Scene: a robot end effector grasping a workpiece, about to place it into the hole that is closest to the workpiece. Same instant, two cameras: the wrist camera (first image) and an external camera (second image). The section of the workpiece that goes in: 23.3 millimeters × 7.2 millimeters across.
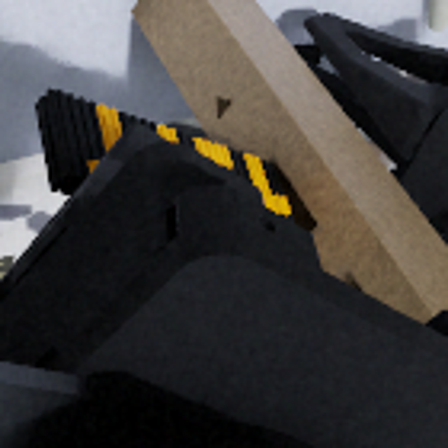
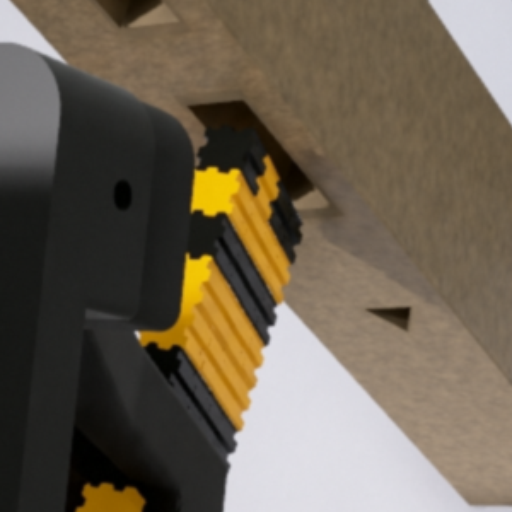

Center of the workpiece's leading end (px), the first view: (278, 203)
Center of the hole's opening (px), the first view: (286, 202)
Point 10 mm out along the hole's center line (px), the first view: (261, 197)
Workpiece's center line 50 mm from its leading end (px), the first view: (142, 164)
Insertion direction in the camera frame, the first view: [0.72, 0.25, 0.65]
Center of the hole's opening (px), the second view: (260, 157)
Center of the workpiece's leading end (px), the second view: (257, 174)
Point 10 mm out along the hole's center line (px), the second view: (242, 220)
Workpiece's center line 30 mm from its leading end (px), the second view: (192, 373)
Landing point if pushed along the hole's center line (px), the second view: (263, 155)
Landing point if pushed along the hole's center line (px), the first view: (285, 205)
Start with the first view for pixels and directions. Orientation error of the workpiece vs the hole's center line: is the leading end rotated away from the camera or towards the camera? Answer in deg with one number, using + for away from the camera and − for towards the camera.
+1
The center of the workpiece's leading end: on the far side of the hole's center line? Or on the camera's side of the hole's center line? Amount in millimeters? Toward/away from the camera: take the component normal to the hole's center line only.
0.0 mm
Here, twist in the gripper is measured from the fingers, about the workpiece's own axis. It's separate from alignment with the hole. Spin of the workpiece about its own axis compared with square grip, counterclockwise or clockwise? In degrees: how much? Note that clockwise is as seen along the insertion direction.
Clockwise, 10 degrees
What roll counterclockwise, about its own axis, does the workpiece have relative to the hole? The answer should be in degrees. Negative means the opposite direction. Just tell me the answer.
-13
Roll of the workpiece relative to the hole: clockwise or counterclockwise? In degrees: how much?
Clockwise, 13 degrees
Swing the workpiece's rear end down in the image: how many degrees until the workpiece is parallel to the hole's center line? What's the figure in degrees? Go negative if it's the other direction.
+3
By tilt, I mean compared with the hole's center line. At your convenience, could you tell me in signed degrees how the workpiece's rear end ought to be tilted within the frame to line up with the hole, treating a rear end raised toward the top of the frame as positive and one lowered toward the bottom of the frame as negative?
-3°
